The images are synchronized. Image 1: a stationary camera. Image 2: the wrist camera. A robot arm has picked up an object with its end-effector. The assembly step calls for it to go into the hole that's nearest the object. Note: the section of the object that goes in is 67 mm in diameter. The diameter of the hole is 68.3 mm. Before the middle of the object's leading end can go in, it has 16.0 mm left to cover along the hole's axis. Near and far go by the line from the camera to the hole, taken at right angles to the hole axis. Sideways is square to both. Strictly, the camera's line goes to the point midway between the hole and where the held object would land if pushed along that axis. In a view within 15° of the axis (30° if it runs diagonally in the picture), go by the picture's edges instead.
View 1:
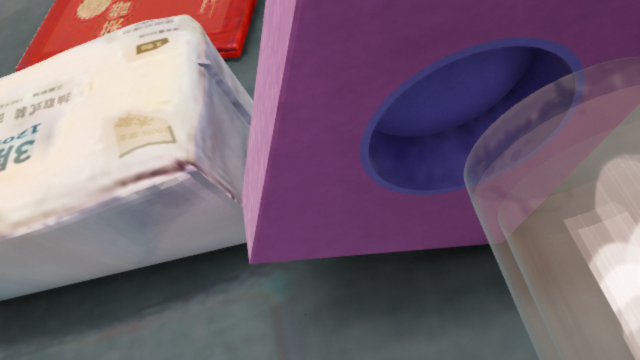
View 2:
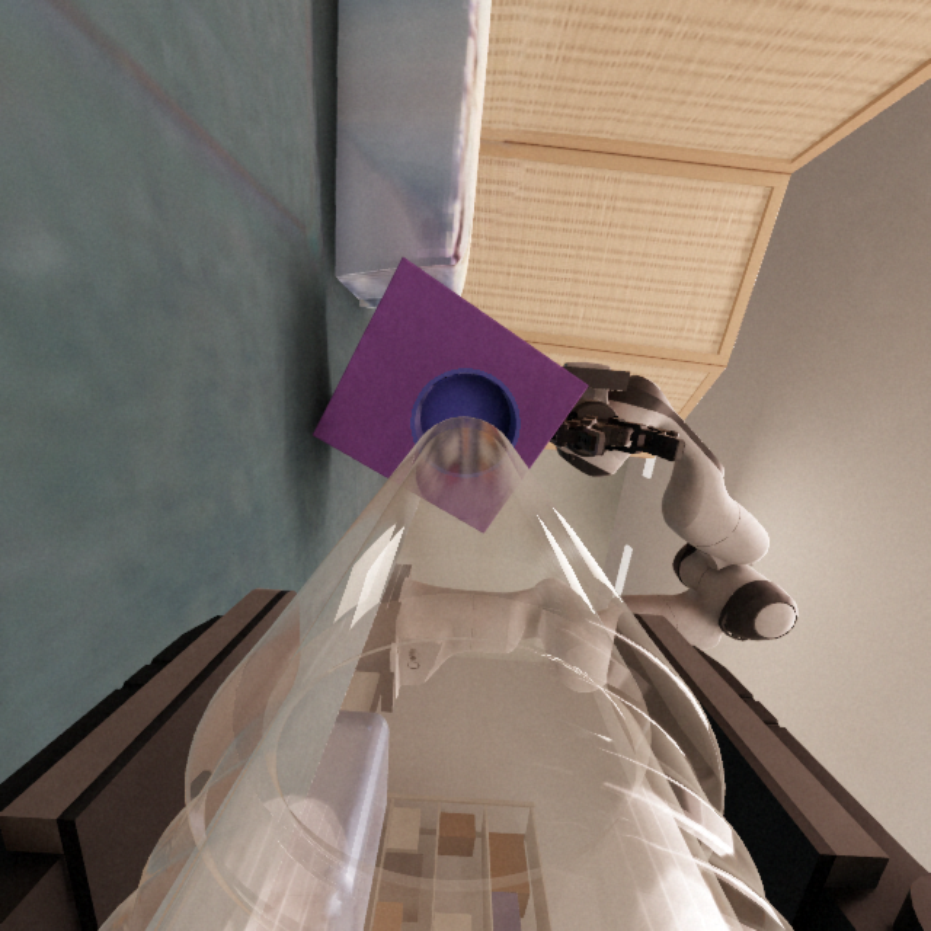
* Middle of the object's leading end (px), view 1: [570, 141]
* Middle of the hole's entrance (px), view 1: [469, 130]
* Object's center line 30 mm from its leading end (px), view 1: [623, 226]
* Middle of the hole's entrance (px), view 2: [465, 425]
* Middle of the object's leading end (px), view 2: [463, 467]
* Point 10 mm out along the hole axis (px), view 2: [465, 427]
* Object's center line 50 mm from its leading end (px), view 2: [463, 494]
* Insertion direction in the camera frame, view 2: [0.00, -0.27, 0.96]
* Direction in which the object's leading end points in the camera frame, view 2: [0.00, -0.26, 0.97]
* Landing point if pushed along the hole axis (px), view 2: [463, 461]
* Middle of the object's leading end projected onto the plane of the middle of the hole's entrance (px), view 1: [546, 103]
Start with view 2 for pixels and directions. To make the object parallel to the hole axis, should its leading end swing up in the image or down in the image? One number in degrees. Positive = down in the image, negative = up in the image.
0
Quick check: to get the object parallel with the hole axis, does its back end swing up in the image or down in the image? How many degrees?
0 degrees
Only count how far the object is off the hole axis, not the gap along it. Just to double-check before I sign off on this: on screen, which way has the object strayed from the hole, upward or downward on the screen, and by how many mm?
Downward, 25 mm
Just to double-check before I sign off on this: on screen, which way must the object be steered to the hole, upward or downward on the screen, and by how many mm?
Upward, 25 mm
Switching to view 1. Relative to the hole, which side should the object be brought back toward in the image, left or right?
Left
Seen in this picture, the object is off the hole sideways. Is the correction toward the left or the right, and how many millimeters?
Toward the left, 24 mm
